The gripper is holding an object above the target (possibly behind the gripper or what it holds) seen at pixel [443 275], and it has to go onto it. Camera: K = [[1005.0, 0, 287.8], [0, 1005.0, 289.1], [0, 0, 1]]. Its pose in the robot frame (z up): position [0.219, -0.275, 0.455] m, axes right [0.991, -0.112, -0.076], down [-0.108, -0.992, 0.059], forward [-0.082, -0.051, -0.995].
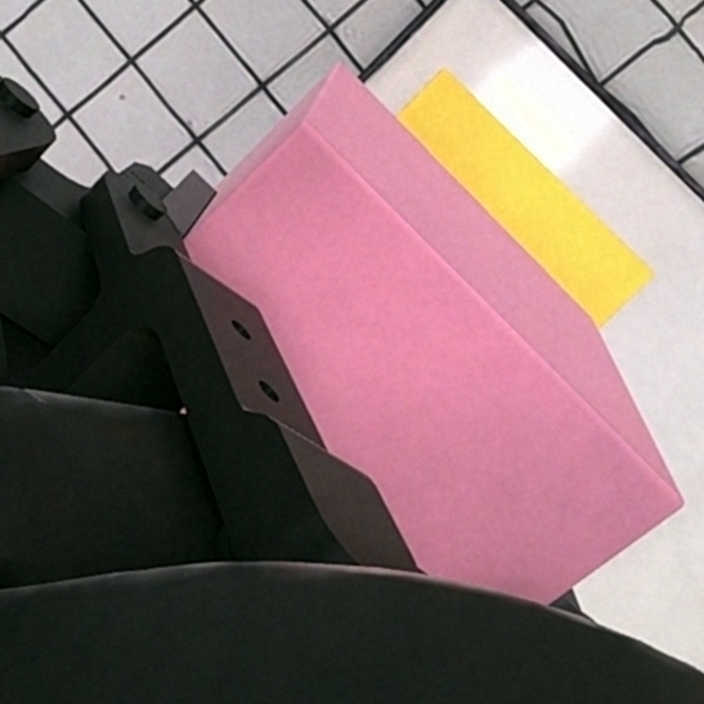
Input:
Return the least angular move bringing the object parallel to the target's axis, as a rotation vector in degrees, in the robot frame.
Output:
[-15, 4, 0]

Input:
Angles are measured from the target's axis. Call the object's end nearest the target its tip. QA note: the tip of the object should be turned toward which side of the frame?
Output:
Left

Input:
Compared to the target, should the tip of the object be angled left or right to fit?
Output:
Left.

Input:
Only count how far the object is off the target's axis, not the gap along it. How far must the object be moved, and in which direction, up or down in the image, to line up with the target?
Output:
5.5 mm up

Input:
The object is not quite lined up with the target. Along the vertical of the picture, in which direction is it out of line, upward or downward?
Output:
Downward

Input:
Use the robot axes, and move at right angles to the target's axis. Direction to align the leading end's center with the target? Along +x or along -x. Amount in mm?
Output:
+x, 24.5 mm

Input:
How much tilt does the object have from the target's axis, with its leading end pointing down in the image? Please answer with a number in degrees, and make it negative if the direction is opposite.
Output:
-15.3

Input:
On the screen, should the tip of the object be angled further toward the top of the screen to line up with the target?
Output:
No

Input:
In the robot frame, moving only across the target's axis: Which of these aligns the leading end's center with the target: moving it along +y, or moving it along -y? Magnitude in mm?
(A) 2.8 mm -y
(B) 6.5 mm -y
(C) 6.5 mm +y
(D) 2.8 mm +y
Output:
D

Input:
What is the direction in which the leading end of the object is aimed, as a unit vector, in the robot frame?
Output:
[0.07, 0.26, -0.96]

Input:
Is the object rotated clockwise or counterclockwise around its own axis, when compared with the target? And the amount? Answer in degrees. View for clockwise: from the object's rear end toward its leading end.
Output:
Clockwise, 1.1 degrees

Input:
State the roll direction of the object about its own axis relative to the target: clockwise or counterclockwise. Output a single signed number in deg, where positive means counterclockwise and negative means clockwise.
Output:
-1.1

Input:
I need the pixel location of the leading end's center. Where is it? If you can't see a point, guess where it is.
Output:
(338, 313)

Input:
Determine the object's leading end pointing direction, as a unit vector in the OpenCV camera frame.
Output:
[0.11, -0.32, 0.94]

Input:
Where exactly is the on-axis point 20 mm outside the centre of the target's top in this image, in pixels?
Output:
(450, 280)

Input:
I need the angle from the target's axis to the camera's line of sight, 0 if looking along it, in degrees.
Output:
5.2 degrees

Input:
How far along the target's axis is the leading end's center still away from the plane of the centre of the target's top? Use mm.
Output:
Unclear when looking along the axis: roughly 39 to 65 mm. A side view would help.

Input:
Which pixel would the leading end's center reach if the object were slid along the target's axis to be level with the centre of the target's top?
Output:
(343, 298)
